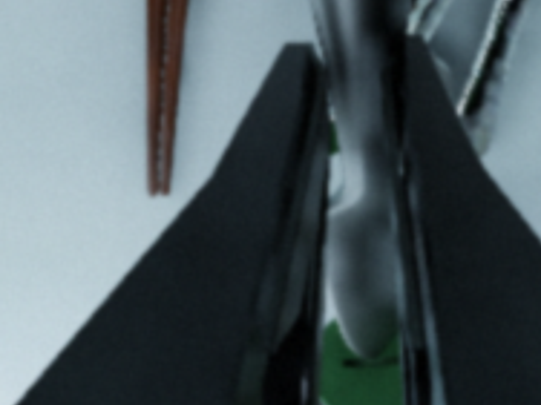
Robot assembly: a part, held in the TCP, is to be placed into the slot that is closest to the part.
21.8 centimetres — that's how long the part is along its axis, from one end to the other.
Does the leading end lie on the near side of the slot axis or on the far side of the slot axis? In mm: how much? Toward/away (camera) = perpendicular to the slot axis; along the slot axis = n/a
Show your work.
Leading end at (371, 358), slot at (373, 362)
Gap along the axis ≈ 3.3 mm
Pushed straight in, it lands at (372, 362)
Its miss has a component of 0.4 px to the far side
Scale that way ≈ 3.32 px/mm
Offset = 0.4 / 3.32 = 0.1 mm
Final answer: far side, 0.1 mm
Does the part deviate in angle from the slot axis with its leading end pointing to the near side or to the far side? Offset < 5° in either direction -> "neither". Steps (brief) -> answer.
Leading end at (371, 358)
50 mm back along its center line: (366, 299)
If it were straight, that would be at (353, 292)
The difference has a component of 9.9 px to the near side
At about 4.01 px/mm, that's 9.9 / 4.01 = 2.5 mm
Its tail end leans asin(2.5 / 50) = 3° that way, so its leading end points to the far side
Final answer: neither
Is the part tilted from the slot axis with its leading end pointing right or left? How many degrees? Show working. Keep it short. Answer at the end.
Leading end at (371, 358)
50 mm back along its center line: (366, 299)
If it were straight, that would be at (353, 292)
The difference has a component of 11.2 px right
At about 4.38 px/mm, that's 11.2 / 4.38 = 2.6 mm
Its tail end leans asin(2.6 / 50) = 3° that way, so its leading end points left
Final answer: left, 3°
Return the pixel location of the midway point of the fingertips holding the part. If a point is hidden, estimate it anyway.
(363, 82)
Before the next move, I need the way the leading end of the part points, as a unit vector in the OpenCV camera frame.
[0.06, 0.53, 0.85]
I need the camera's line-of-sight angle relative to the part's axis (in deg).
16°
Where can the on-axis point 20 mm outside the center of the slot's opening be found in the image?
(367, 339)
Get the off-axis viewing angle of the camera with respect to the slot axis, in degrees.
18°
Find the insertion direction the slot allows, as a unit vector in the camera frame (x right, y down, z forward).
[0.12, 0.55, 0.82]
